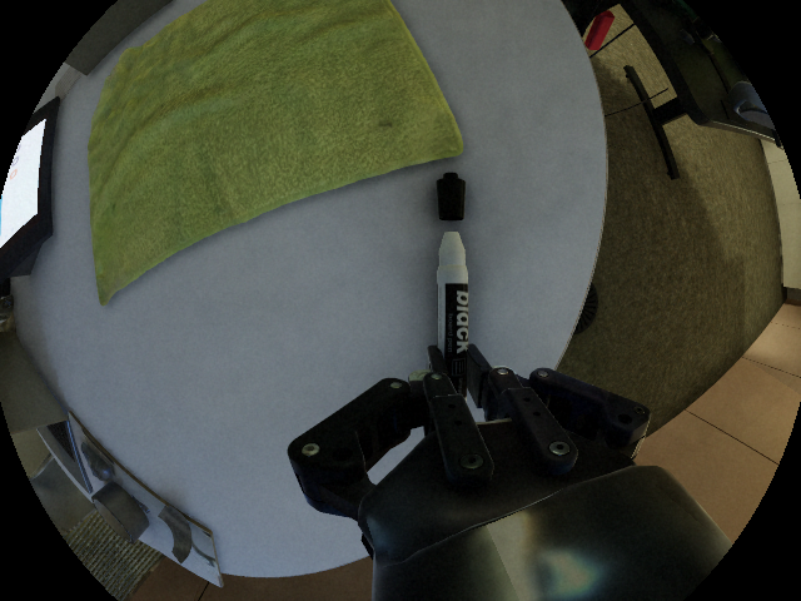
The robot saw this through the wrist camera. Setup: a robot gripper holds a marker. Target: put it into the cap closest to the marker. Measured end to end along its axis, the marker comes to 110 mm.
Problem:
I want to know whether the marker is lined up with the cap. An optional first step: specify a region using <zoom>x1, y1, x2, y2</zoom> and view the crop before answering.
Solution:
<zoom>370, 170, 510, 310</zoom>
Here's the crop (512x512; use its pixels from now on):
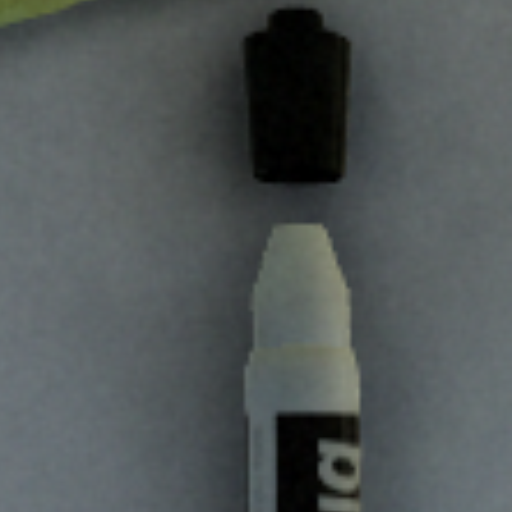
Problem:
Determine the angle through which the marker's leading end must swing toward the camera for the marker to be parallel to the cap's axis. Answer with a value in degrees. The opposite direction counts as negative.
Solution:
5
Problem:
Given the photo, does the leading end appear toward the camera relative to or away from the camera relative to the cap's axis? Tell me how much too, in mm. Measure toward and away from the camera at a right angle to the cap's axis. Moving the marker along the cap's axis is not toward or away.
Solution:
Can't tell exactly from this view: probably between 20.0 mm toward and 2.0 mm toward. A closer look or another angle would help.
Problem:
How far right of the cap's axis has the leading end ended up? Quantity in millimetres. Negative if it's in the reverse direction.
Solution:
0.1
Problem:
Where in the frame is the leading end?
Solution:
(298,229)
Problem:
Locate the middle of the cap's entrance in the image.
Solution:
(297,175)
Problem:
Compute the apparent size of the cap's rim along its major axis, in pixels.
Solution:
91 px
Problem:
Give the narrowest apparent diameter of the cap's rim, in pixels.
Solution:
16 px
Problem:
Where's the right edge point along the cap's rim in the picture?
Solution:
(343,176)
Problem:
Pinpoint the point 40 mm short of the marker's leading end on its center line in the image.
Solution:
(303,490)
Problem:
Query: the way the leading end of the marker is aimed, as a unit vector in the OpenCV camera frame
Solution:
[-0.01, -1.00, -0.02]
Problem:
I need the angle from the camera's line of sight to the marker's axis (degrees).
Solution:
78°
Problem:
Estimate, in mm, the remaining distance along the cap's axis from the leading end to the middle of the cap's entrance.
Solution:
9.8 mm
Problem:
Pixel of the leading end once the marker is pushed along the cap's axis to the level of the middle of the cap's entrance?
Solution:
(298,167)
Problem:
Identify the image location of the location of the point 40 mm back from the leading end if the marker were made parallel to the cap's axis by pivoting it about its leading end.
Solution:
(294,488)
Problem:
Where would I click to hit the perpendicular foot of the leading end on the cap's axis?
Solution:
(298,235)
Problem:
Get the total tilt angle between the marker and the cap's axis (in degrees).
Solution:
5°
